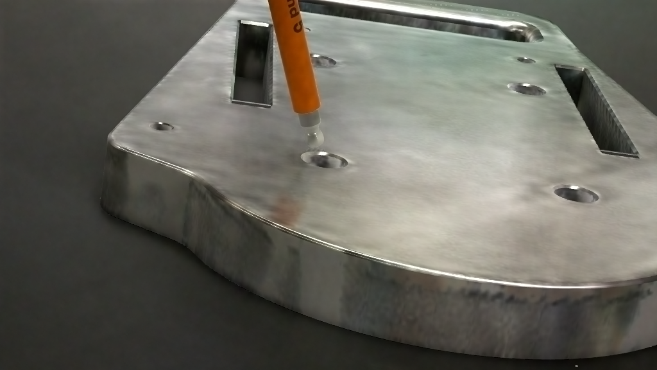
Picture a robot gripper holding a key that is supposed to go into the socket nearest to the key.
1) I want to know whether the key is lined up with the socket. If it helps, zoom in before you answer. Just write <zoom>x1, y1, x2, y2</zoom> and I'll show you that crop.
<zoom>250, 60, 380, 190</zoom>
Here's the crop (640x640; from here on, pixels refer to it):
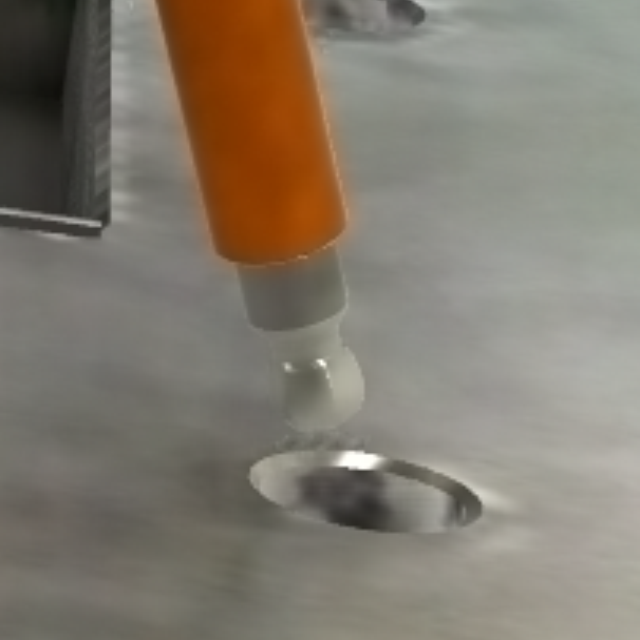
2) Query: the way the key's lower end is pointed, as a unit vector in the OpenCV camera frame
[0.20, 0.88, 0.44]
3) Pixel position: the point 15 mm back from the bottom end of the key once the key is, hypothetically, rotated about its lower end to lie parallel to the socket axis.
(362, 164)
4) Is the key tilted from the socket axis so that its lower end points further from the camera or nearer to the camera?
Further
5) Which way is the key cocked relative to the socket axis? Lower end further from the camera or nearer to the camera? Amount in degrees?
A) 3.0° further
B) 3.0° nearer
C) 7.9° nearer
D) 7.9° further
D
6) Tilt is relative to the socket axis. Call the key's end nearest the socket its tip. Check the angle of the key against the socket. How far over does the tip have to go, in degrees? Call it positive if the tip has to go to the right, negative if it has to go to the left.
-19.8°
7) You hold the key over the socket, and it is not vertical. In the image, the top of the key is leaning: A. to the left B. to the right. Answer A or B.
A
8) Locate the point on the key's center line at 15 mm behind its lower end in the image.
(267, 176)
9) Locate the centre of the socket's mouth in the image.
(365, 491)
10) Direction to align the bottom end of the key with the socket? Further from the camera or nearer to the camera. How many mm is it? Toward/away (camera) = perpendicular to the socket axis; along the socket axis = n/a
Nearer, 3.1 mm
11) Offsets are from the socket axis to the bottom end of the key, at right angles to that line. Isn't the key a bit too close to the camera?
No
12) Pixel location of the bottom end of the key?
(322, 417)
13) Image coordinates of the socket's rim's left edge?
(259, 475)
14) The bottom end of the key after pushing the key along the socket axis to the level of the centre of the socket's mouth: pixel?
(315, 465)
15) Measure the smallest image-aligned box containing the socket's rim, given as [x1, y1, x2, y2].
[260, 454, 471, 529]
